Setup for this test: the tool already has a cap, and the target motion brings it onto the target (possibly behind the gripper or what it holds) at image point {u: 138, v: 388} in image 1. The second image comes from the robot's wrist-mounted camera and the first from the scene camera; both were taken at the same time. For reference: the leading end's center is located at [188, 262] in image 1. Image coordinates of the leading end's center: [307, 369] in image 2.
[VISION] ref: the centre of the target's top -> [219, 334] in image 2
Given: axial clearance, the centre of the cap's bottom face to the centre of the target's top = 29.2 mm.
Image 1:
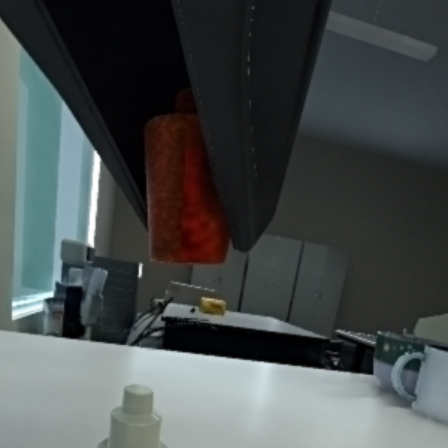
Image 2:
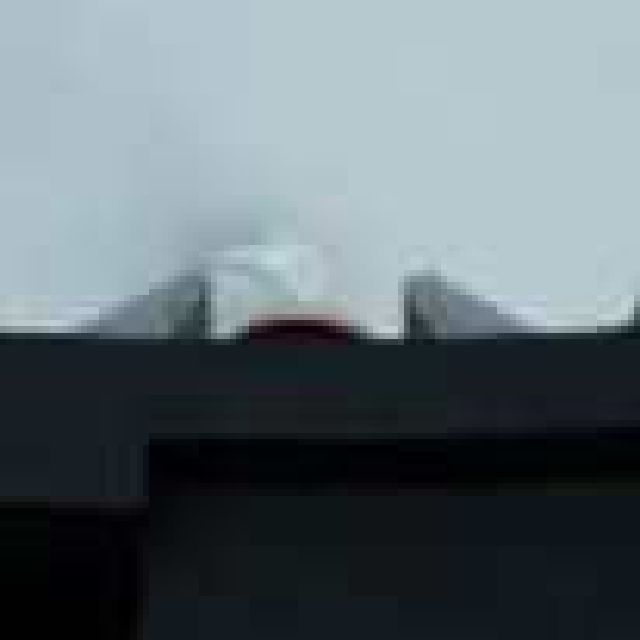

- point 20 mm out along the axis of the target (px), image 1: [148, 301]
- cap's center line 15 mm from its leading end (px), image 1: [189, 176]
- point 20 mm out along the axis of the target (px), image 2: [207, 350]
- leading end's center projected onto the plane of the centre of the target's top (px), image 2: [311, 343]
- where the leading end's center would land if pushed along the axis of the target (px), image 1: [169, 403]
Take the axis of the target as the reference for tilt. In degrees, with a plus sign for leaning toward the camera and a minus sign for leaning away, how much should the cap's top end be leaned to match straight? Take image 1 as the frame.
-4°
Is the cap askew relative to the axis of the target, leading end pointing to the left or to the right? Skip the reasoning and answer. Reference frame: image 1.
right
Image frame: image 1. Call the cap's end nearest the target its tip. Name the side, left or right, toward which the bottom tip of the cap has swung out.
right
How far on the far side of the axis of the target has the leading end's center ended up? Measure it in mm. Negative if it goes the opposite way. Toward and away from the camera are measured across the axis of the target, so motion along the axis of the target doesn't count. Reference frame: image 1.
-7.2
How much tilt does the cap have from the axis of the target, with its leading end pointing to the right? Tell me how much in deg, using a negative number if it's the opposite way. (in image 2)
+3
